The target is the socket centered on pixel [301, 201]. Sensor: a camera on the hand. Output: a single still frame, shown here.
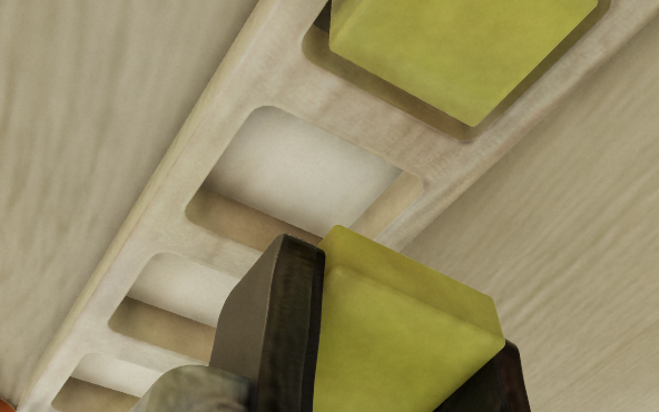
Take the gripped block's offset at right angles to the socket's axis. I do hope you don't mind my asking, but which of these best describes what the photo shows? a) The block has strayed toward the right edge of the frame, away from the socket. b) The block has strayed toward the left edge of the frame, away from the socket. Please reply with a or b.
a

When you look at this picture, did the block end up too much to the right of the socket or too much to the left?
right

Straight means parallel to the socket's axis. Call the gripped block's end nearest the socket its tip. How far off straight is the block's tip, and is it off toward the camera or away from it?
8.9°, away from the camera

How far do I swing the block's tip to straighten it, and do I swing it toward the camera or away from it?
8.9°, toward the camera

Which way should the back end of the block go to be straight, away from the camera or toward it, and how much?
Away from the camera, 8.9 degrees.

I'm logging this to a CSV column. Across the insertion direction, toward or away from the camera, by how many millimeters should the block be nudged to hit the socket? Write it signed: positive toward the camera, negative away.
-8

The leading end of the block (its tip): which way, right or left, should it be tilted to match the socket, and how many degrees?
Right, 2.7°

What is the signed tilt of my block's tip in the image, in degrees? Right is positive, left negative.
-2.7°
